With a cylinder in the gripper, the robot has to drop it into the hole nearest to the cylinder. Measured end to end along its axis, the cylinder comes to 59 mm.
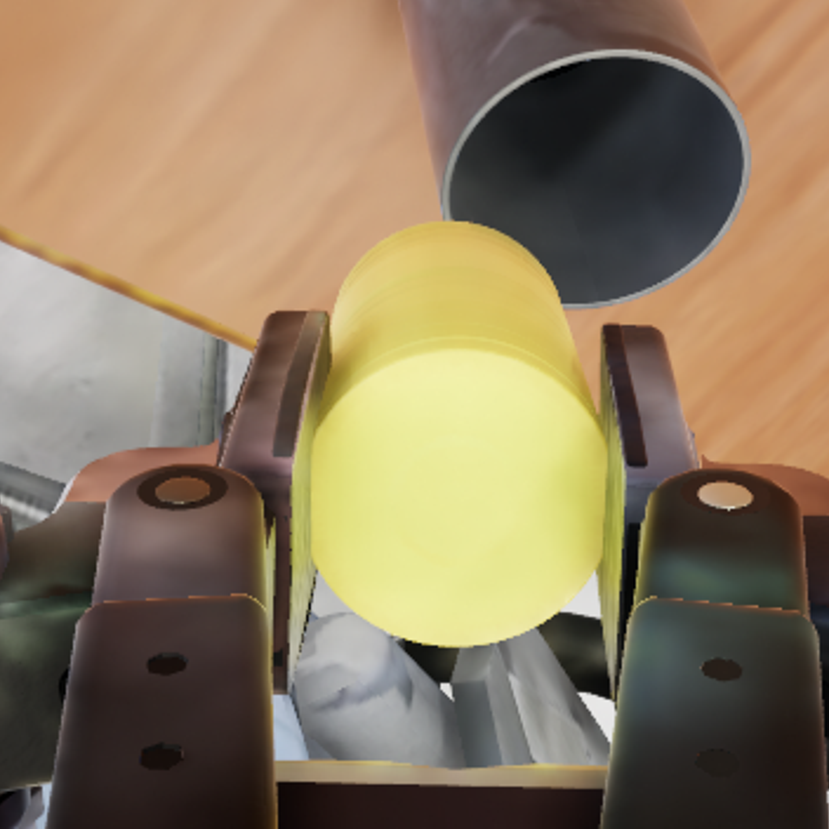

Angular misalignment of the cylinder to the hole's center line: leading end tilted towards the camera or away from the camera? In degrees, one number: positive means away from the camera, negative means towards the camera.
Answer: 26
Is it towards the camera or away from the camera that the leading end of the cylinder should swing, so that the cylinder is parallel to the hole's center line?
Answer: Towards
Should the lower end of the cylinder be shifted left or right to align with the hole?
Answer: Right
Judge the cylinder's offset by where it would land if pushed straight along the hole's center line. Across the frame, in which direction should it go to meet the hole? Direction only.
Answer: right
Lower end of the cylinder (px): [448, 335]
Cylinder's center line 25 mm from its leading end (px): [451, 393]
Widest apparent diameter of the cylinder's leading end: 234 px
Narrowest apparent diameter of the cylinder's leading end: 224 px
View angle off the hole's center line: 37 degrees
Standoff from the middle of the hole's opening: 25.7 mm
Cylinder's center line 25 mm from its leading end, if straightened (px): [477, 473]
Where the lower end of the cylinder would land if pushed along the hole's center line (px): [423, 215]
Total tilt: 26 degrees
